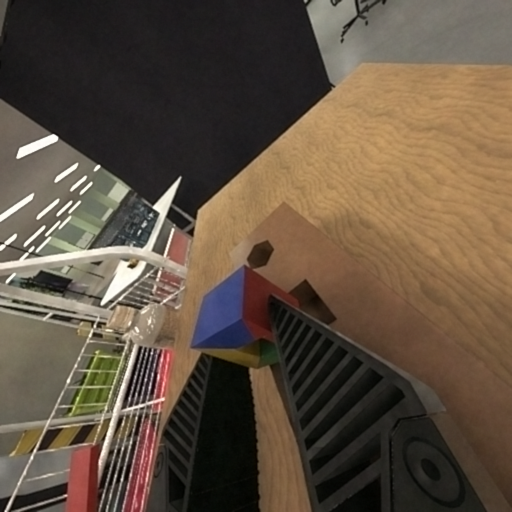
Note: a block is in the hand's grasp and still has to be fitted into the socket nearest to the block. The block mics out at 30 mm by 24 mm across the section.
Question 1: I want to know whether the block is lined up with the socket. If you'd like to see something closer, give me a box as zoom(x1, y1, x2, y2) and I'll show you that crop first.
zoom(180, 250, 370, 440)
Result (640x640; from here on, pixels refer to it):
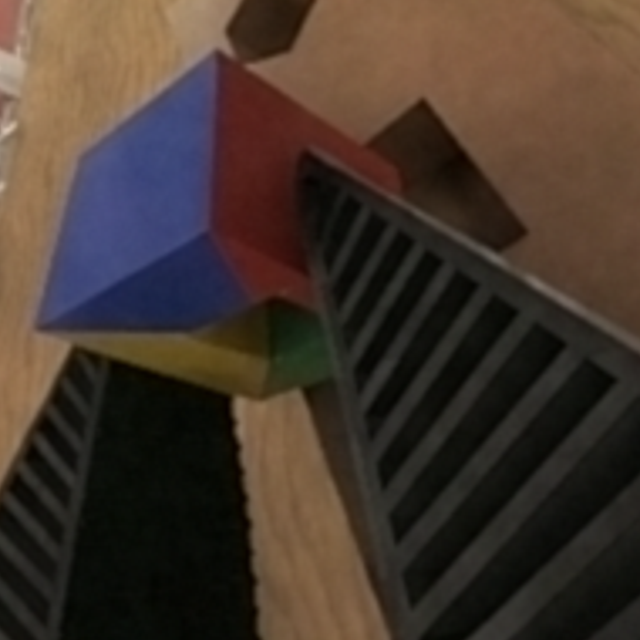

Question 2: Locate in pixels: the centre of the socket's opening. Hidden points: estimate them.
(386, 220)

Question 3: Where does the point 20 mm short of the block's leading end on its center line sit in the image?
(228, 233)

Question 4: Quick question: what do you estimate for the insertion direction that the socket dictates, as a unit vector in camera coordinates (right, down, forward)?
[0.61, 0.47, 0.64]

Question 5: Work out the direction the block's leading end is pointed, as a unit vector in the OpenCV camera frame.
[0.71, 0.53, 0.46]

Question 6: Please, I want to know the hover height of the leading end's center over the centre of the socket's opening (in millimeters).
5

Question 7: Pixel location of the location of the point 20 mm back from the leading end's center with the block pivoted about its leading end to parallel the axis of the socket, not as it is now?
(243, 252)

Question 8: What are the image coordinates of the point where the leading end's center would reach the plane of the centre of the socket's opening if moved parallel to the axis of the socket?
(346, 288)

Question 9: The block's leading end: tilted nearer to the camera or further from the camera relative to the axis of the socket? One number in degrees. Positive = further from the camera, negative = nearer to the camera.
-11.6

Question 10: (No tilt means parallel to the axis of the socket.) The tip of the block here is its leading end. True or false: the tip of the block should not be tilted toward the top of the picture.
False

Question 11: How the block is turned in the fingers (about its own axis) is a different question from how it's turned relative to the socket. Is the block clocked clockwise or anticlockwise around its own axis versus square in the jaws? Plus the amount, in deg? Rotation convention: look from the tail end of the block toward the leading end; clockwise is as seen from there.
1.4° clockwise

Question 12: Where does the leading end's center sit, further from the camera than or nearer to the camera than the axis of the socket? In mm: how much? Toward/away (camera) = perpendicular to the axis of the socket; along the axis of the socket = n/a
3 mm further

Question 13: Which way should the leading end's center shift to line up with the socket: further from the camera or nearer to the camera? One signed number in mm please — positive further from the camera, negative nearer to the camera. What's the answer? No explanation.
-3

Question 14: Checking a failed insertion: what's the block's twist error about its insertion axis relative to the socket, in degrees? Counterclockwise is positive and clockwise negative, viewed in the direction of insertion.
-14.6°

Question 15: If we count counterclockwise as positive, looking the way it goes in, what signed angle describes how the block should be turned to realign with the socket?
14.6°
